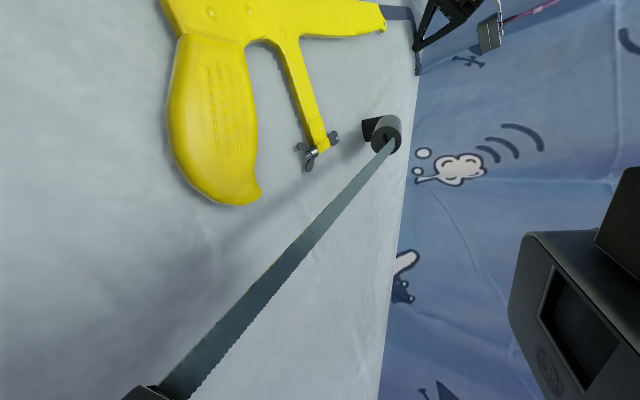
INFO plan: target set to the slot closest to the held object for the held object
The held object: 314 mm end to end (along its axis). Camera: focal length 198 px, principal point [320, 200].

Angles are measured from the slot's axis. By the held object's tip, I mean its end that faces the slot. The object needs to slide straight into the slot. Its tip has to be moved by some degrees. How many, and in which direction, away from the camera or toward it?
4 degrees, away from the camera.
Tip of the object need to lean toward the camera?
No
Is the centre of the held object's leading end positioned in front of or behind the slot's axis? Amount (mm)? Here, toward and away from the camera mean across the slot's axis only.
In front, 2 mm
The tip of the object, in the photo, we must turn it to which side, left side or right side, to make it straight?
left
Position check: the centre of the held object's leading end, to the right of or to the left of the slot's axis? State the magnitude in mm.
Right, 8 mm
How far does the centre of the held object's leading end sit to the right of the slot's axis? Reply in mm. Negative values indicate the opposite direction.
+8
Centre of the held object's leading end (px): [394, 141]
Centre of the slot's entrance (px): [385, 141]
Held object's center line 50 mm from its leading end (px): [374, 164]
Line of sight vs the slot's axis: 17 degrees
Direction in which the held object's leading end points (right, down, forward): [0.54, -0.53, 0.66]
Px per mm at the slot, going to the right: 1.1
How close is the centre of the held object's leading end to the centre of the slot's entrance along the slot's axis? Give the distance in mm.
Unclear from this far: roughly 1 to 22 mm. A closer look would settle it.
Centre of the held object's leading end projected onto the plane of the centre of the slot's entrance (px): [394, 140]
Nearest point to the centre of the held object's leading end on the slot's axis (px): [385, 143]
